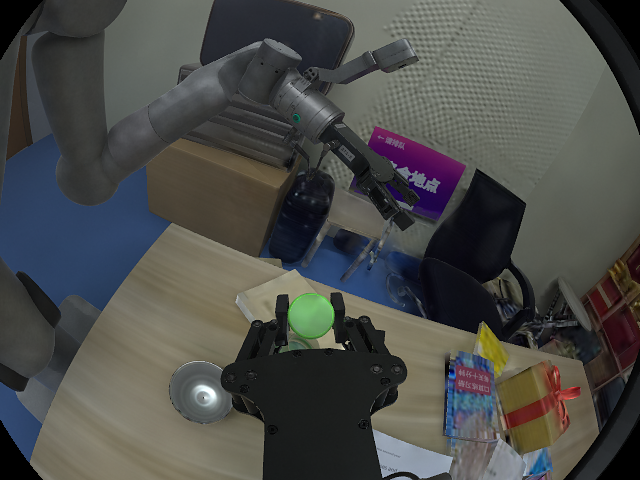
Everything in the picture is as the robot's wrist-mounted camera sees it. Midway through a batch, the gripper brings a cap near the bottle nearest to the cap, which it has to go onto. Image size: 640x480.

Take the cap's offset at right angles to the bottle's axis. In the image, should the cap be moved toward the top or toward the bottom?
Bottom
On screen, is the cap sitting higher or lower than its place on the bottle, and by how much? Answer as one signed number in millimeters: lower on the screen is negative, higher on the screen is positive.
+14.6 mm
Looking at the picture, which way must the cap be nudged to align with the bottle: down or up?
Down
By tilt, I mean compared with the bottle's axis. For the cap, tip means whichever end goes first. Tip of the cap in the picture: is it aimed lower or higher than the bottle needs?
higher
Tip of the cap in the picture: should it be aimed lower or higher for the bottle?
lower
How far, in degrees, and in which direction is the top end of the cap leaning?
17° to the left
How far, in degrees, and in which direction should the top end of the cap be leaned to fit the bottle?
17° to the right
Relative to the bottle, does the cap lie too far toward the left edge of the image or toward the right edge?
It lies too far toward the left edge.
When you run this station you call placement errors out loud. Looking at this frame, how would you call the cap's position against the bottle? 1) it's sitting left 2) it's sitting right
1
